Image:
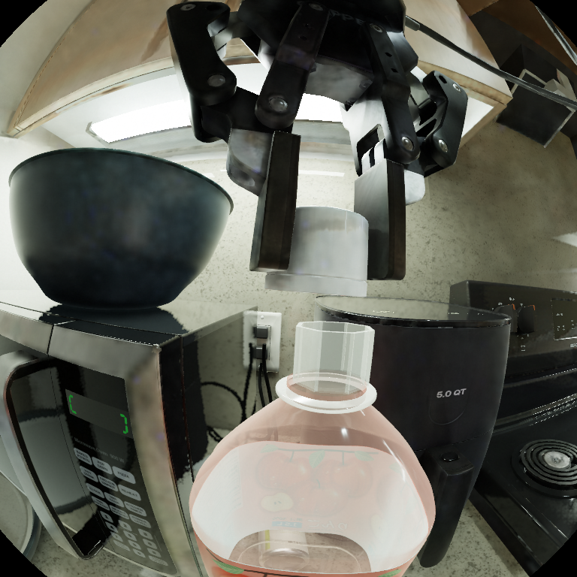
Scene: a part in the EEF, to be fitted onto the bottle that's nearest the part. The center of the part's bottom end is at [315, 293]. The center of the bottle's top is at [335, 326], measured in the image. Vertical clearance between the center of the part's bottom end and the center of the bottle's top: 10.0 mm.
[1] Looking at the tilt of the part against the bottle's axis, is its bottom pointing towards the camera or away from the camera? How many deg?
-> 0°
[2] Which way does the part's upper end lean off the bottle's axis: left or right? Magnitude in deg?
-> right, 1°
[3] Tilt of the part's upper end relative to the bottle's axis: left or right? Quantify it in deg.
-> right, 1°
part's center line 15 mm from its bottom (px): [318, 244]
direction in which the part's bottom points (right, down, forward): [-0.08, 1.00, 0.01]
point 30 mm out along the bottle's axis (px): [340, 230]
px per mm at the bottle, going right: 3.2
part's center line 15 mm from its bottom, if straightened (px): [317, 244]
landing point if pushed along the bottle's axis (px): [313, 325]
